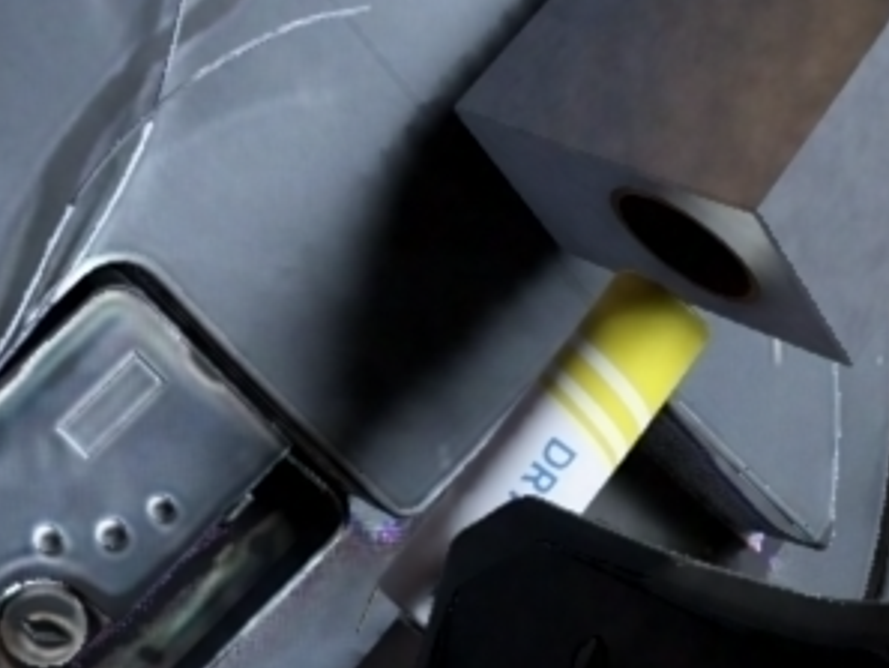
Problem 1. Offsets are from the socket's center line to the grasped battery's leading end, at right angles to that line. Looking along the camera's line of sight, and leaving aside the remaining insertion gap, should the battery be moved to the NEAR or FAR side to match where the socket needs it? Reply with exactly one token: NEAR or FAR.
NEAR
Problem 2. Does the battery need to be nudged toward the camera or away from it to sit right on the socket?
Toward it
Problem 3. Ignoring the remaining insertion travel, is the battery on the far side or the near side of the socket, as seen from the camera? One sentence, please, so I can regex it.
It is on the far side.
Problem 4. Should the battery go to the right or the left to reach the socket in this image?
The left
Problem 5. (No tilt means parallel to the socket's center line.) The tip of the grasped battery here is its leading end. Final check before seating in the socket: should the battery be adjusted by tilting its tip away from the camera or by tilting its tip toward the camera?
It should be adjusted by tilting its tip 3° away from the camera.
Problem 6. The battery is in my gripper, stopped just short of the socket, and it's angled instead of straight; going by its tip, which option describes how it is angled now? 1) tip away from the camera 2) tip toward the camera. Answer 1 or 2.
2
